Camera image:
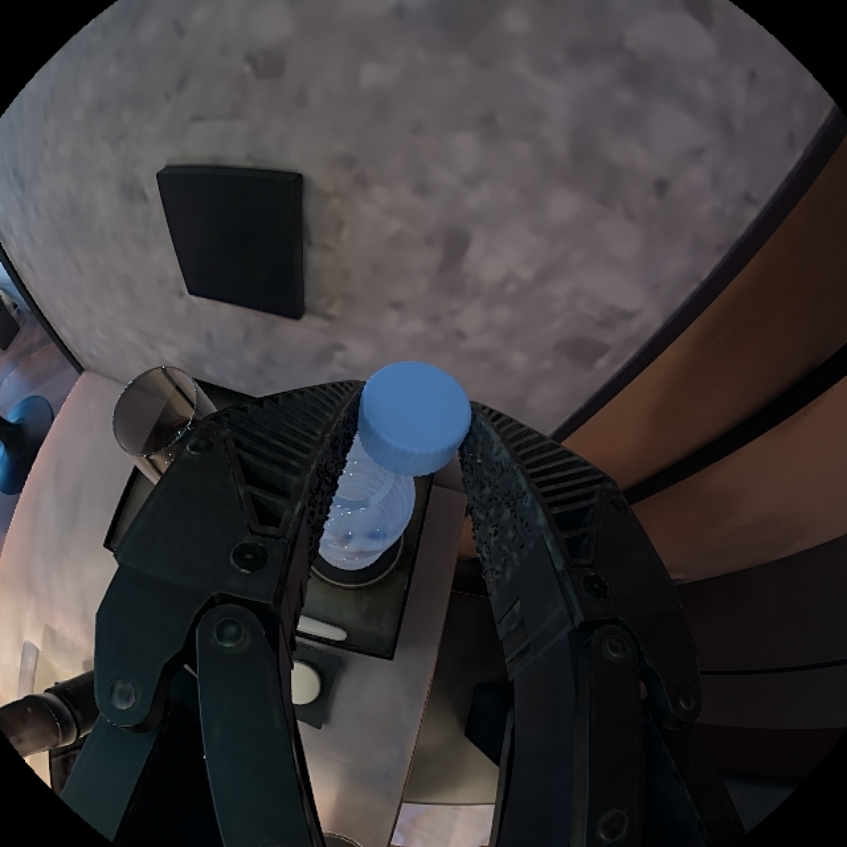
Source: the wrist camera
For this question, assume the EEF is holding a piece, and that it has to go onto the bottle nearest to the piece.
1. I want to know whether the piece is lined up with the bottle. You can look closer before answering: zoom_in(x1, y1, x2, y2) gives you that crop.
zoom_in(280, 310, 500, 530)
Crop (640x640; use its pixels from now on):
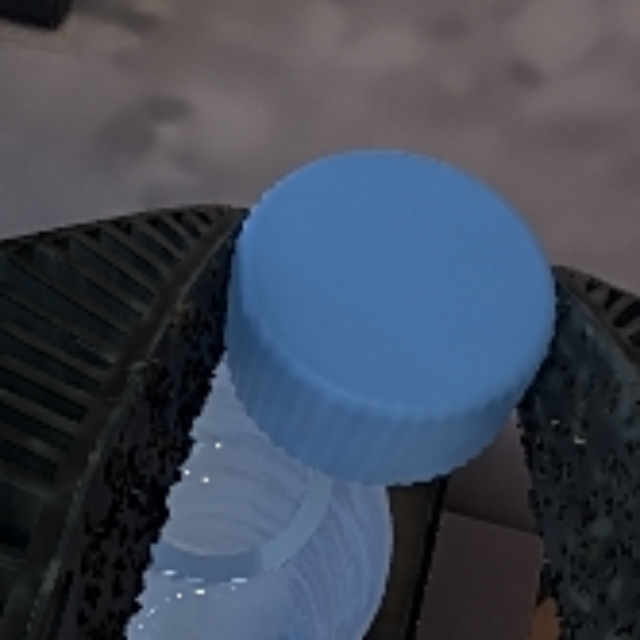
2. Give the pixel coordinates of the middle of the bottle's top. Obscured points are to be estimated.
(218, 437)
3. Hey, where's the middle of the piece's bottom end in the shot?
(374, 348)
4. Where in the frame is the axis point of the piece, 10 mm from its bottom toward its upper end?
(393, 293)
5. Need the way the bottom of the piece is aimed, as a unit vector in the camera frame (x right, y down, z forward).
[-0.21, 0.53, 0.82]
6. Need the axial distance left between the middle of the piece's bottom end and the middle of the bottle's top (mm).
30.1 mm
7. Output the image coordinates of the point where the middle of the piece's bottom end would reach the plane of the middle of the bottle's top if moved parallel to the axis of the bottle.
(334, 454)
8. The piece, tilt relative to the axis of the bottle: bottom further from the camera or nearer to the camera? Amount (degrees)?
nearer, 5 degrees
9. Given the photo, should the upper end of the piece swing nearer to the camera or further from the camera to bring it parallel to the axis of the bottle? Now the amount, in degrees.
nearer, 5 degrees
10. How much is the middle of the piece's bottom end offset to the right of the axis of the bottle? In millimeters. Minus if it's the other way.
14.8
